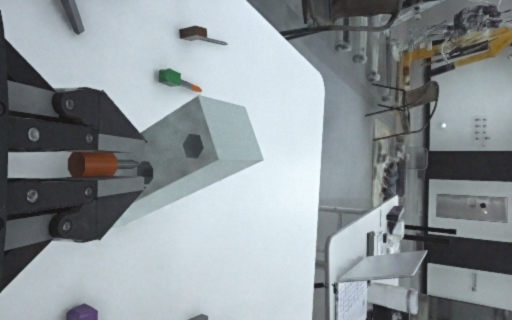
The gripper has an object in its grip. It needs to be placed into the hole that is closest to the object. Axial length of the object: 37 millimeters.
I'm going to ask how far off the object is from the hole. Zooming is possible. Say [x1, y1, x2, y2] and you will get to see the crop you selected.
[30, 90, 180, 240]
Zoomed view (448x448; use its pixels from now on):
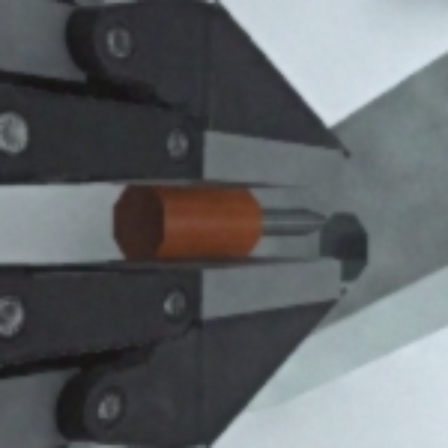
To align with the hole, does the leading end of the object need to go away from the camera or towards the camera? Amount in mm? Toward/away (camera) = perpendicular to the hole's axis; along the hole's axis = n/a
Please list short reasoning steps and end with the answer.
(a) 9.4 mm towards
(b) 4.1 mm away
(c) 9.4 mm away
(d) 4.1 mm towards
Leading end at (325, 221), hole at (343, 248)
Gap along the axis ≈ 7.8 mm
Pushed straight in, it lands at (358, 221)
Its miss has a component of 15.3 px towards the camera
Scale that way ≈ 3.72 px/mm
Offset = 15.3 / 3.72 = 4.1 mm
Answer: b
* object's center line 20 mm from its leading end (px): (232, 222)
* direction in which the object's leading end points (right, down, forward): [0.46, 0.01, 0.89]
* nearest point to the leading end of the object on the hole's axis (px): (309, 249)
